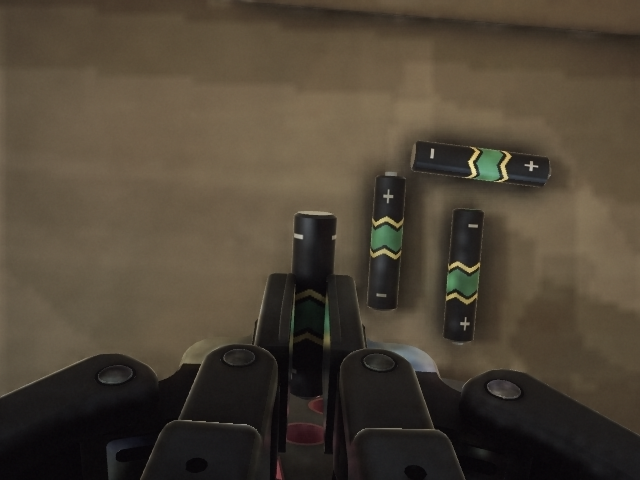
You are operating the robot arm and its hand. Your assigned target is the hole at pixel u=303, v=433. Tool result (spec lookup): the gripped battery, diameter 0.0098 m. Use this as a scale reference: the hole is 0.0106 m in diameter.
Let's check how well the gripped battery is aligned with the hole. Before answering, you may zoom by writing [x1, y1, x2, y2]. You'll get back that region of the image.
[180, 210, 430, 460]
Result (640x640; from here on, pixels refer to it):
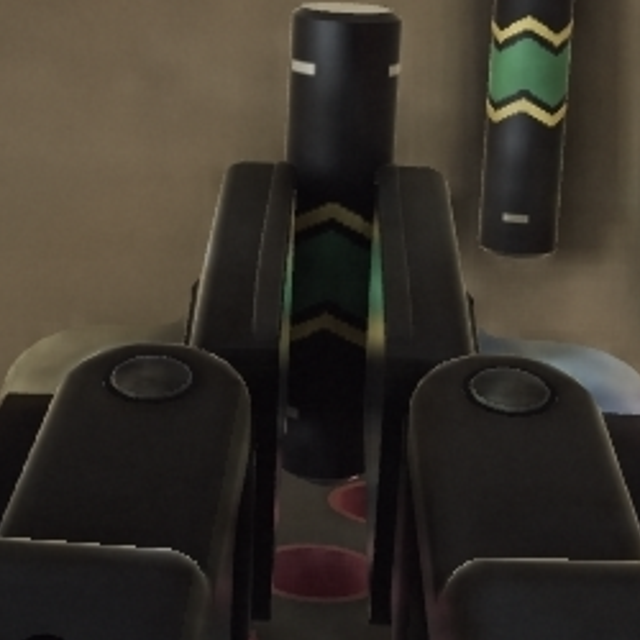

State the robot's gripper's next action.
Tilt the gripped battery's tail end 4° farther from the camera, pivoting on its leading end. Shift the gripped battery 0.7 cm closer to the camera. Then push it straight in.

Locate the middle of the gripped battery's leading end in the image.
(323, 477)

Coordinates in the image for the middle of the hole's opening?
(317, 572)

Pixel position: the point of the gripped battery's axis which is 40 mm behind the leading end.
(345, 47)

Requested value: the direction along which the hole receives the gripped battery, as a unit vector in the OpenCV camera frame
[-0.07, 0.99, 0.09]

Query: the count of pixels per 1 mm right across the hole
11.4

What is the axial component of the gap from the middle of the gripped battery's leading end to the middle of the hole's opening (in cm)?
0.6 cm

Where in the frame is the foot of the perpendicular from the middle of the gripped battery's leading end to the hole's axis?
(321, 506)

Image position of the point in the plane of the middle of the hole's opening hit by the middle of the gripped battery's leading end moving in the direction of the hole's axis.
(318, 540)
